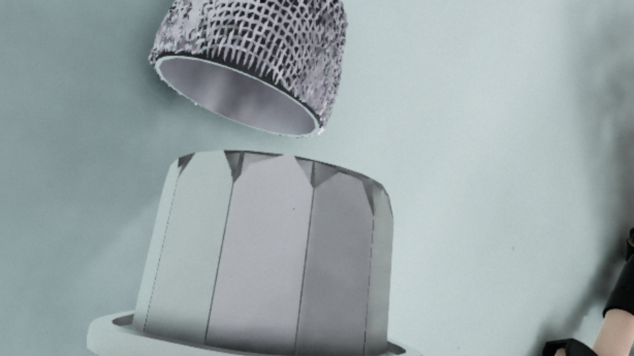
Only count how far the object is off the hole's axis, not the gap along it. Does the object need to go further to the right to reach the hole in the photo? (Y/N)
N

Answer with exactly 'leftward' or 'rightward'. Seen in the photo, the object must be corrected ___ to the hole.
leftward

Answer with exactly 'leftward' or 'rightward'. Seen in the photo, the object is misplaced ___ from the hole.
rightward

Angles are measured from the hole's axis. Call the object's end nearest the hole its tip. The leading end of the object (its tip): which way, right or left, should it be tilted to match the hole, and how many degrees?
Right, 10°

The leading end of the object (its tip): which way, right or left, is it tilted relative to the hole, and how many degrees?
Left, 10°

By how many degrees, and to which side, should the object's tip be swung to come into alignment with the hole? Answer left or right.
10 degrees, right

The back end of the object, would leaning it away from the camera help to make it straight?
Yes

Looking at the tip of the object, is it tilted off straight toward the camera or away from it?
Away

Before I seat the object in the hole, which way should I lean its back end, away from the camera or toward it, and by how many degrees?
Away from the camera, by 10 degrees.

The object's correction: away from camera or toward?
Away from the camera.

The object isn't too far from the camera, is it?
No, it isn't.

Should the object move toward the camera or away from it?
away
